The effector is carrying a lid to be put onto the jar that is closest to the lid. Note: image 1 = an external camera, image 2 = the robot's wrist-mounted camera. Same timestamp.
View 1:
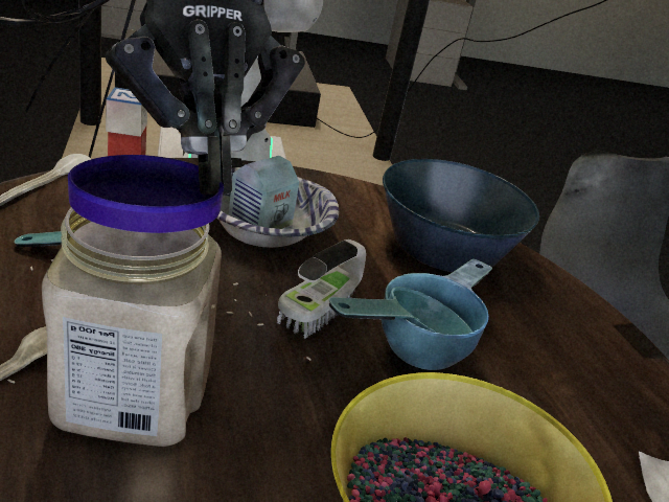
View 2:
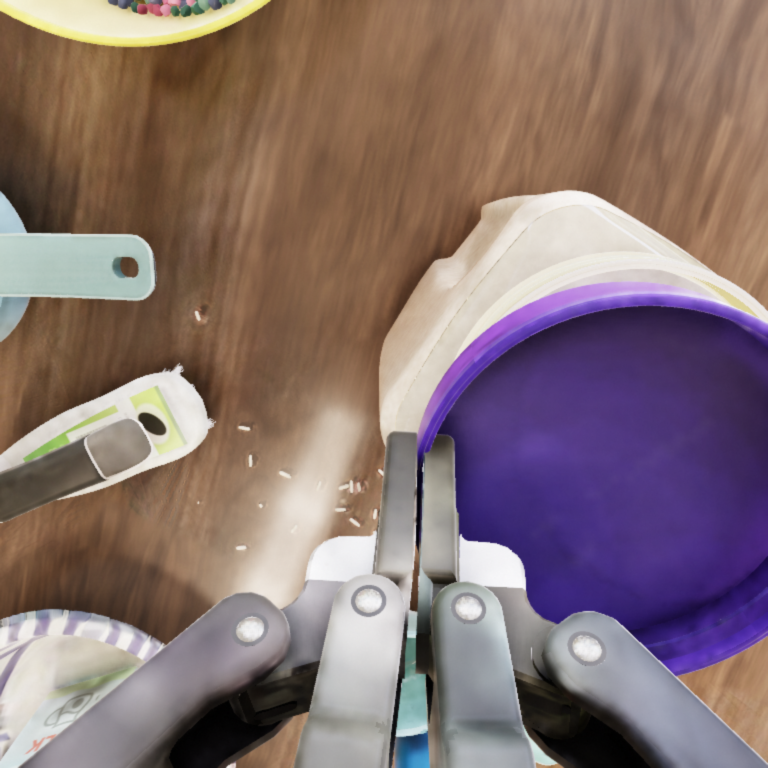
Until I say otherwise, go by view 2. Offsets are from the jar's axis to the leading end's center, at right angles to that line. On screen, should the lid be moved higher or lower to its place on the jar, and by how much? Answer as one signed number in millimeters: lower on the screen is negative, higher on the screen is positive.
+5.5 mm
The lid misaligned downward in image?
Yes
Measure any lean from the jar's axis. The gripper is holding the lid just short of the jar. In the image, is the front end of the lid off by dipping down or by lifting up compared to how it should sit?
up
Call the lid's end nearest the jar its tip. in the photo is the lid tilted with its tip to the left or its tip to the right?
right
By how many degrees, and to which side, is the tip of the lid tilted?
2° to the right
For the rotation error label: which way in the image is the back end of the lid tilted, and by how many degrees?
Left, 2°
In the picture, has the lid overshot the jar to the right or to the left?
It has overshot to the left.
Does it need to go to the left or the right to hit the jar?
right
